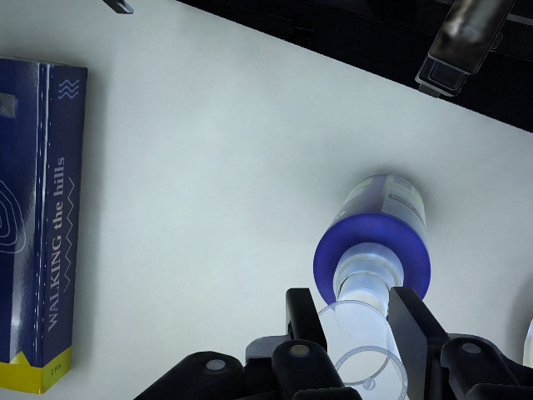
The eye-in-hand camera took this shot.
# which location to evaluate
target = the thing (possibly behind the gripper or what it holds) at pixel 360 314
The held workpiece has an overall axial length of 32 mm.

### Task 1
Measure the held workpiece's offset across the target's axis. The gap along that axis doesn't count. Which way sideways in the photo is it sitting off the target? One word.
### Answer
left
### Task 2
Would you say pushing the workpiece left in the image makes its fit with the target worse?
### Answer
Yes
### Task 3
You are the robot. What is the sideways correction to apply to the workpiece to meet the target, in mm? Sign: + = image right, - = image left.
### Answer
+1.3 mm
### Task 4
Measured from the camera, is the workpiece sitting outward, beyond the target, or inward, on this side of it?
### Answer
Inward
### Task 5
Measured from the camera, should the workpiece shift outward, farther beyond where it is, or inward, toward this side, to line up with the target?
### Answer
Outward
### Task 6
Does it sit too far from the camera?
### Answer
No.
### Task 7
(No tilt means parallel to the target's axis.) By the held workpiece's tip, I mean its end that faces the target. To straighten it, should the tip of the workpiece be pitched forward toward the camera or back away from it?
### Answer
The tip should be pitched forward toward the camera.
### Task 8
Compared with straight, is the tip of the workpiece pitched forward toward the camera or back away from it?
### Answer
The tip is pitched back away from the camera.
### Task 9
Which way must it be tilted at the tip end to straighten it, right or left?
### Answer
right
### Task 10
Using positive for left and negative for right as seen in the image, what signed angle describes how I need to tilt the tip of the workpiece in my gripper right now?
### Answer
-13°
